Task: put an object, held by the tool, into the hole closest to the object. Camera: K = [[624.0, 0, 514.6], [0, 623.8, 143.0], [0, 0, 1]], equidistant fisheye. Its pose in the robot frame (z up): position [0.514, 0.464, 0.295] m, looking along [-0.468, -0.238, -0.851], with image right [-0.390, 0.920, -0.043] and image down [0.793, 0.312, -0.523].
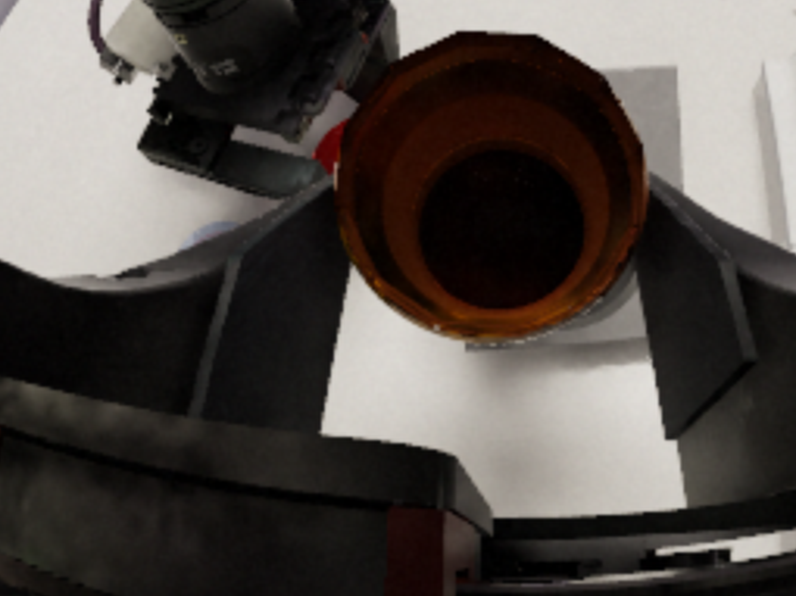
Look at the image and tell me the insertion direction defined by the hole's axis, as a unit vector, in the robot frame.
[-0.51, -0.26, -0.82]

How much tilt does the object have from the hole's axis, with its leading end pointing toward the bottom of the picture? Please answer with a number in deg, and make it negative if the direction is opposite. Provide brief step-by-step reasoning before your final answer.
Leading end at (501, 232)
50 mm back along its center line: (498, 220)
If it were straight, that would be at (499, 261)
The difference has a component of 39.2 px toward the top of the picture
At about 2.98 px/mm, that's 39.2 / 2.98 = 13.2 mm
Its back end leans asin(13.2 / 50) = 15° that way, so its leading end points toward the bottom of the picture
So: +15

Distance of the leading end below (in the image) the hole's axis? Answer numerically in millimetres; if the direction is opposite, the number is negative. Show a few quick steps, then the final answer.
Leading end at (501, 232), hole at (563, 245)
Gap along the axis ≈ 18.9 mm
Pushed straight in, it lands at (502, 223)
Its miss has a component of 22.3 px toward the top of the picture
Scale that way ≈ 2.23 px/mm
Offset = 22.3 / 2.23 = 10.0 mm
So: -10.0

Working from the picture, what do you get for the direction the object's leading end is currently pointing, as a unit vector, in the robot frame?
[-0.29, -0.17, -0.94]
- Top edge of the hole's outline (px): (564, 167)
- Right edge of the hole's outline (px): (641, 244)
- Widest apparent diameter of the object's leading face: 153 px
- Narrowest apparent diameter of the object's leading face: 151 px
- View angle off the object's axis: 4°
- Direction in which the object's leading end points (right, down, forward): [0.00, 0.21, 0.98]
